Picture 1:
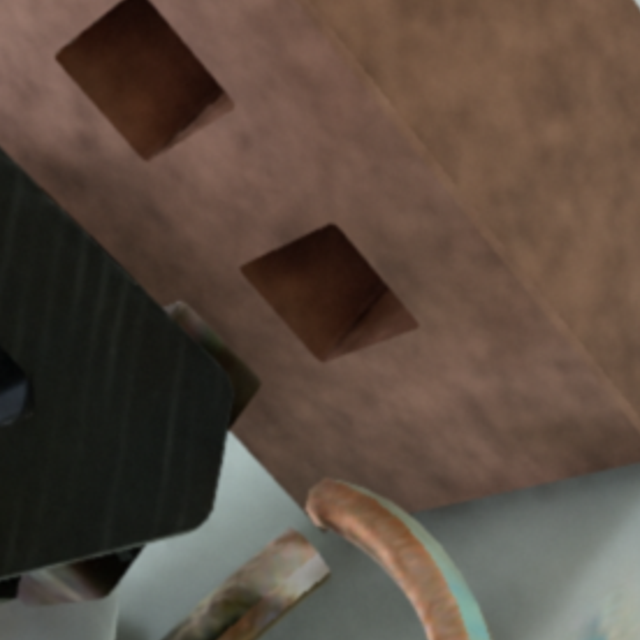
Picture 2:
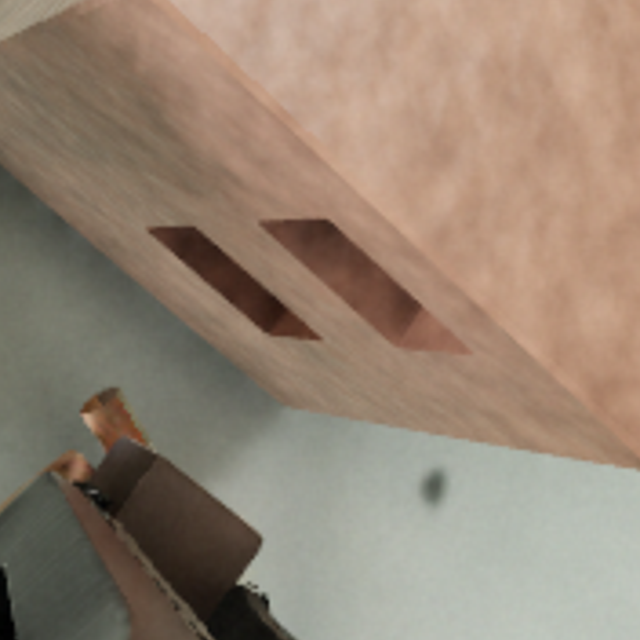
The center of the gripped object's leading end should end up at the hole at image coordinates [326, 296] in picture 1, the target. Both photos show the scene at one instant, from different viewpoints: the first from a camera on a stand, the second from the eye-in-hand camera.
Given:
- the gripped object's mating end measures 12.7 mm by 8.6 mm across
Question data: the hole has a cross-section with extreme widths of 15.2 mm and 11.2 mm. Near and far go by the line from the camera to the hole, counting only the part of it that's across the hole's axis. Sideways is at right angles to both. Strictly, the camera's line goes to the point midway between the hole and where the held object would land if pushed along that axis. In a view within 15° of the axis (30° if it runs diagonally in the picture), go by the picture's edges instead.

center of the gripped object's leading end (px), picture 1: (184, 353)
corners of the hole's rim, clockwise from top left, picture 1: (236, 267), (334, 221), (421, 326), (320, 363)
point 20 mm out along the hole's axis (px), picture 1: (180, 459)
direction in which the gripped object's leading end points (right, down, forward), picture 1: [0.43, -0.72, 0.55]
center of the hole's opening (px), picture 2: (232, 283)
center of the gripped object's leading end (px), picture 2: (194, 484)
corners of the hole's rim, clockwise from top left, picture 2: (143, 227), (193, 225), (326, 341), (267, 335)
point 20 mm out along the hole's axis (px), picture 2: (94, 475)
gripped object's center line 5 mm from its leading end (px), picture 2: (157, 535)
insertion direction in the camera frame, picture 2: [0.56, -0.77, 0.30]
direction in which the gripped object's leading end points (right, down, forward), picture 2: [0.59, -0.77, 0.23]
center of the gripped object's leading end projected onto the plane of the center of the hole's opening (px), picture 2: (308, 322)
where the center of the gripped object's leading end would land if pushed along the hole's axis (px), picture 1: (309, 222)

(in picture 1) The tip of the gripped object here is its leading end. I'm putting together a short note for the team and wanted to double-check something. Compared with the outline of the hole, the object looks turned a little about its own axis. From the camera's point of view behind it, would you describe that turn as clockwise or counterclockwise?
Clockwise

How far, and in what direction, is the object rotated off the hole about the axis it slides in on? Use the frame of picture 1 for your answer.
2.7 degrees clockwise

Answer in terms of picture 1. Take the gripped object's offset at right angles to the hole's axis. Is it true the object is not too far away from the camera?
Yes

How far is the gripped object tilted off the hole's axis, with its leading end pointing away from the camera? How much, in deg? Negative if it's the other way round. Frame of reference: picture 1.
-1.0

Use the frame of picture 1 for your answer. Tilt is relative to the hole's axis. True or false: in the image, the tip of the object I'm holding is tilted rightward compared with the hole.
False

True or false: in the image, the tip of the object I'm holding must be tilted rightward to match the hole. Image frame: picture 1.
True

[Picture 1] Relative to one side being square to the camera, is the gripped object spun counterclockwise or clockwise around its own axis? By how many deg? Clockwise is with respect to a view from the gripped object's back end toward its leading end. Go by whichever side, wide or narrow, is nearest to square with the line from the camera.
clockwise, 16.9°

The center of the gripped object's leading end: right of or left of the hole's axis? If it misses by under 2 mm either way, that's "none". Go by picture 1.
left

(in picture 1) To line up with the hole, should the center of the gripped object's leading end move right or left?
right

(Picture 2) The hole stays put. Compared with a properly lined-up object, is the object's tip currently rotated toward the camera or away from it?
The tip is rotated 4.1° toward the camera.

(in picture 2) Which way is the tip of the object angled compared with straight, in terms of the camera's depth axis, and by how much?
Toward the camera, 4.1°
